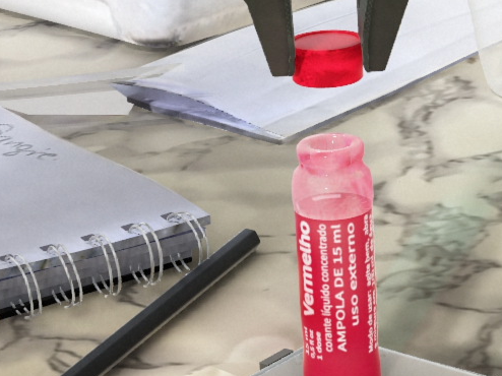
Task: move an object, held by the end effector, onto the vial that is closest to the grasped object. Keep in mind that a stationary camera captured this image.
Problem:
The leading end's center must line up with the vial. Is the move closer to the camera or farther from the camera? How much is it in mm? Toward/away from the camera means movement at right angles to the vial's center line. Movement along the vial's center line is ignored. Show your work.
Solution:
Leading end at [327, 78], vial at [330, 142]
Gap along the axis ≈ 17.1 mm
Pushed straight on, it lands at [331, 149]
Its miss has a component of 7.1 px closer to the camera
Scale that way ≈ 1.42 px/mm
Offset = 7.1 / 1.42 = 5.0 mm
=> farther, 5.0 mm

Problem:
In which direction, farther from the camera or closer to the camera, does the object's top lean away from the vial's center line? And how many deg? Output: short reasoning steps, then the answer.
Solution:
If it were straight, the object would be seen about 73° from end-on
It's seen about 74° from end-on
Its top leans 74 - 73 = 1° farther from the camera, so its leading end points closer to the camera
=> farther, 1 deg

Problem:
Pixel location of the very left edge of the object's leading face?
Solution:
[292, 80]

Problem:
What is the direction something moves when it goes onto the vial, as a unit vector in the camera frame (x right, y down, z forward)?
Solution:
[0.07, 0.93, 0.36]

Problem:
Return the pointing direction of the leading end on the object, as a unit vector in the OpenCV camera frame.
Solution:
[0.07, 0.94, 0.34]

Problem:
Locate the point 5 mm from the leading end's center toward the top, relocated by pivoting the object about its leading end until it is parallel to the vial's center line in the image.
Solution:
[326, 57]
